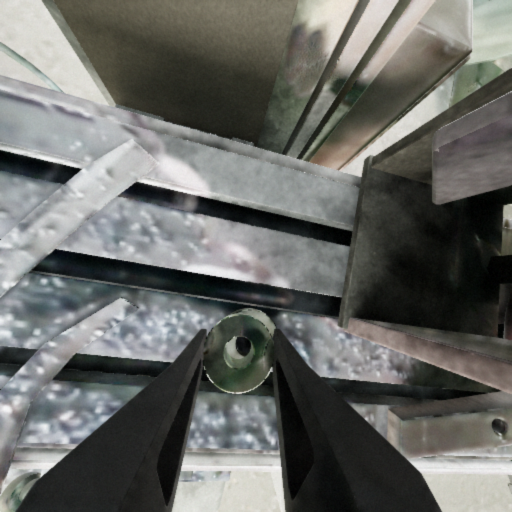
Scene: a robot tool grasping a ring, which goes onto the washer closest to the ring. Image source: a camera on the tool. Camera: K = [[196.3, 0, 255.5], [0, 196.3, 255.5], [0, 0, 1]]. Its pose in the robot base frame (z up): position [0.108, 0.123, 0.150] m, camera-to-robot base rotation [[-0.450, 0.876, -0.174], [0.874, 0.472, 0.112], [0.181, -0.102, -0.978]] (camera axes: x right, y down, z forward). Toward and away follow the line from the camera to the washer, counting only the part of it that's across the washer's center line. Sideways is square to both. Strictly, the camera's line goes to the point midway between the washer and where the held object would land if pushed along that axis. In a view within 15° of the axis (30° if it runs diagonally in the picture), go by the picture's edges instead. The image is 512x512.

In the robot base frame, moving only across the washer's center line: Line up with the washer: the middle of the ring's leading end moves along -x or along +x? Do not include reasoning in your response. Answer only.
-x
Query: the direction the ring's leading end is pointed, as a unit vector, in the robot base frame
[0.10, 0.14, -0.99]
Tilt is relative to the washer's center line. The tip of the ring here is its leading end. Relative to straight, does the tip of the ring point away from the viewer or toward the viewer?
away
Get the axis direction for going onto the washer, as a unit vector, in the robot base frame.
[0.00, 0.00, -1.00]
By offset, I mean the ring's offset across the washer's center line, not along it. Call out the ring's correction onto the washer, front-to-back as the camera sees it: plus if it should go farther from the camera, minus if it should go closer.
+4.5 mm
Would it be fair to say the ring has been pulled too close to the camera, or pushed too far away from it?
pulled
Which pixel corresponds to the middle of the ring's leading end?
(238, 345)
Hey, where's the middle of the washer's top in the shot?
(248, 343)
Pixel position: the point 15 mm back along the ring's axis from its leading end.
(239, 350)
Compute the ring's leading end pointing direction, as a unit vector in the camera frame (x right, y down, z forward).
[-0.10, 0.25, 0.96]
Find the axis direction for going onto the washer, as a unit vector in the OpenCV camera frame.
[-0.18, 0.10, 0.98]
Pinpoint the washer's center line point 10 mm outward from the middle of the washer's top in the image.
(250, 348)
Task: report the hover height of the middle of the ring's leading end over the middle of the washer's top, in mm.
8.8
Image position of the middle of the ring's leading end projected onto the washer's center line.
(250, 347)
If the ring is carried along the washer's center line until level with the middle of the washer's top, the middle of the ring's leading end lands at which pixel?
(237, 340)
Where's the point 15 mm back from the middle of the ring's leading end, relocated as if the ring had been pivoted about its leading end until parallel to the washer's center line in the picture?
(241, 354)
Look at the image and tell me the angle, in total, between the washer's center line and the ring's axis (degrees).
10
